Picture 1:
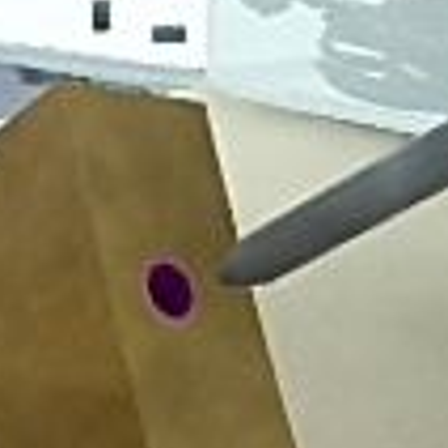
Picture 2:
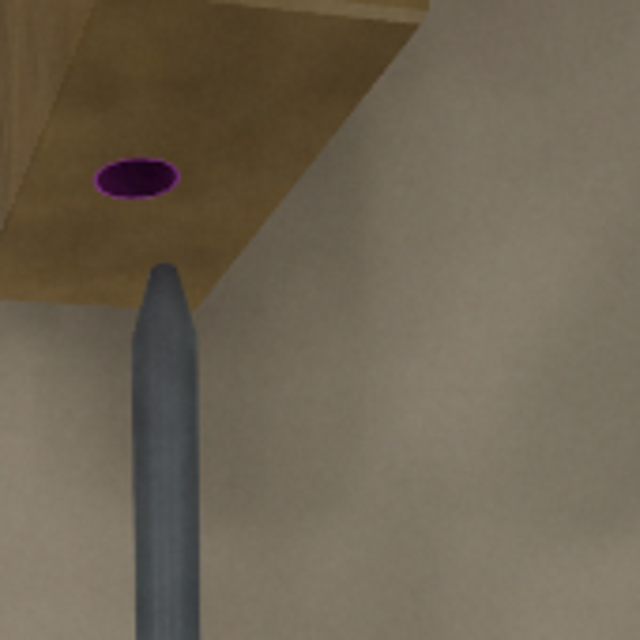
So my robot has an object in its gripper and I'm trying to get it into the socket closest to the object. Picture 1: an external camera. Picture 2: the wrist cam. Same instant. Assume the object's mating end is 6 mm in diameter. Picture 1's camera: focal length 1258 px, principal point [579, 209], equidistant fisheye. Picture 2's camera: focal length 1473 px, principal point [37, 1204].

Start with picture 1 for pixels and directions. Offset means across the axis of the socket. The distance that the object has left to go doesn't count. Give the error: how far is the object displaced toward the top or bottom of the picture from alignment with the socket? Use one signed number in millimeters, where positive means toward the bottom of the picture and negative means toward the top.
+1.7 mm
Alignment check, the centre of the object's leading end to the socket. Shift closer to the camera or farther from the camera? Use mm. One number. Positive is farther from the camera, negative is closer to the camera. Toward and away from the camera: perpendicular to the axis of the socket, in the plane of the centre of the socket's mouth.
-2.2
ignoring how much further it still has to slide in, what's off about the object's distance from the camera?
it's too far
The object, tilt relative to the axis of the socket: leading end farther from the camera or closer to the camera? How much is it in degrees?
closer, 1°
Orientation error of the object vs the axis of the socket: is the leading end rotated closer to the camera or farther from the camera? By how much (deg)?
closer, 1°
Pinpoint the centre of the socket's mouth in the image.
[170, 290]
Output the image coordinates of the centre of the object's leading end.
[223, 278]
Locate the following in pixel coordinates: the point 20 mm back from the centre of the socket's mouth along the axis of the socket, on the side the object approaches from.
[288, 225]
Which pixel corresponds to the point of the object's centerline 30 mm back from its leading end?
[421, 168]
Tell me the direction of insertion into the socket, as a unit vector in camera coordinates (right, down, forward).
[-0.82, 0.38, 0.43]
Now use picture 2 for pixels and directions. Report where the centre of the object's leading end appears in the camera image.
[163, 266]
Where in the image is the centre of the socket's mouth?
[136, 179]
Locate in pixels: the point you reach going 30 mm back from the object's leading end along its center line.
[167, 627]
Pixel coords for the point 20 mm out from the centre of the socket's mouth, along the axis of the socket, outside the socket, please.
[137, 431]
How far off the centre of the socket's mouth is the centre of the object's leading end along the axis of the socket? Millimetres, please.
6.3 mm
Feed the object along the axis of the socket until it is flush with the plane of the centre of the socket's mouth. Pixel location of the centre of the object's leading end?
[163, 186]
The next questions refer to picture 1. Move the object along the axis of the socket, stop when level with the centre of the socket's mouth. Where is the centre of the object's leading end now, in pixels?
[188, 297]
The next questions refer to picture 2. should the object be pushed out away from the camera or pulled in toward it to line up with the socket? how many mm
pulled in toward the camera, 1.6 mm
